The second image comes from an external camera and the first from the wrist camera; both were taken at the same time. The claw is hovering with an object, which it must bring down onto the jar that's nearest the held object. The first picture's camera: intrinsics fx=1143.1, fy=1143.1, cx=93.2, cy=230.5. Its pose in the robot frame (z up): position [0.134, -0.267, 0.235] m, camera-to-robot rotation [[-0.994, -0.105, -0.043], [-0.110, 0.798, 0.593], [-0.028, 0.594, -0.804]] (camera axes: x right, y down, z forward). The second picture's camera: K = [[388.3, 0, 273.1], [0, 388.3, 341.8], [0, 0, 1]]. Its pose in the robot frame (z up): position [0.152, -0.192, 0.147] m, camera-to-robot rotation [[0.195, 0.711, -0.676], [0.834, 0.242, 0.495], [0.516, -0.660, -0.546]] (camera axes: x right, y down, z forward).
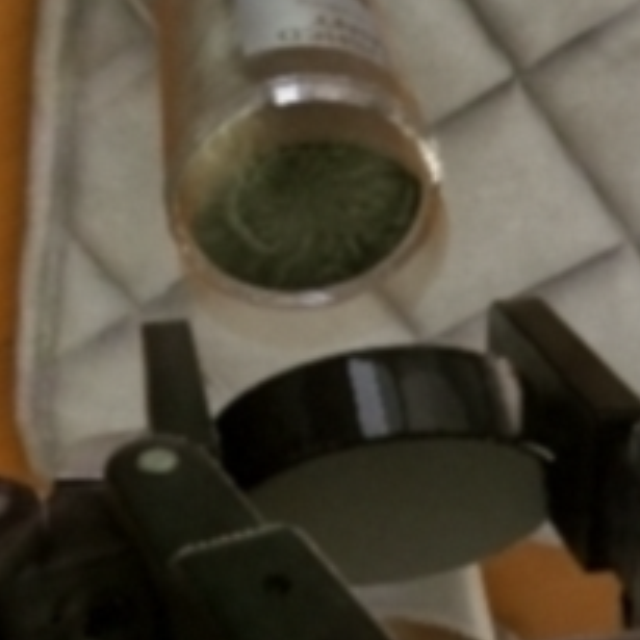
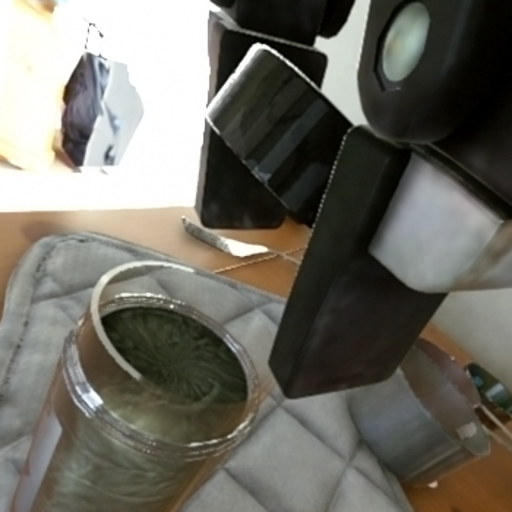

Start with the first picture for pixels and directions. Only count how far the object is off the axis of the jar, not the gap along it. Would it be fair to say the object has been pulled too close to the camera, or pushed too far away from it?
pushed
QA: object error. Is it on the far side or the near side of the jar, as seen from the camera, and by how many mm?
Far side, 10.1 mm
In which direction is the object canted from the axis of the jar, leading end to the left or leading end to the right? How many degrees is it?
Left, 0.5 degrees
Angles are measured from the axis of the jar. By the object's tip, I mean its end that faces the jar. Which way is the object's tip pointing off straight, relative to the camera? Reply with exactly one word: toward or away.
toward
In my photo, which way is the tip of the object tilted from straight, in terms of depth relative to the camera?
Toward the camera
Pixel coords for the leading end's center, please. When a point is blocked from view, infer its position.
(366, 436)
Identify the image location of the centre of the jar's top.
(312, 249)
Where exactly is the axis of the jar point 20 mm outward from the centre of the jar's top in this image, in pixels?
(330, 339)
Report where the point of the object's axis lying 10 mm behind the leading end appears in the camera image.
(382, 505)
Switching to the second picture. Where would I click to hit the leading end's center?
(303, 209)
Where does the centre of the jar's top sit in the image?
(197, 326)
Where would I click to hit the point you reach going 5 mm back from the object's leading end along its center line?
(323, 188)
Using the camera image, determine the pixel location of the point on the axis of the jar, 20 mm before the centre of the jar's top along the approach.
(243, 248)
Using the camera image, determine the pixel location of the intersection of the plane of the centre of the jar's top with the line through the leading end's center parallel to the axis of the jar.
(231, 319)
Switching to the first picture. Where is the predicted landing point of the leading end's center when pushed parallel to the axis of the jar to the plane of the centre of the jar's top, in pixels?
(335, 297)
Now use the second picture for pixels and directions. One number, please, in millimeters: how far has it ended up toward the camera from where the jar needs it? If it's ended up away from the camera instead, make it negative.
-8.8 mm
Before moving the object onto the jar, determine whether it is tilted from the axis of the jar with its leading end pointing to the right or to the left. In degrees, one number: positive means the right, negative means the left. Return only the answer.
-9.6
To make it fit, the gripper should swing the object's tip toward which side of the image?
Right
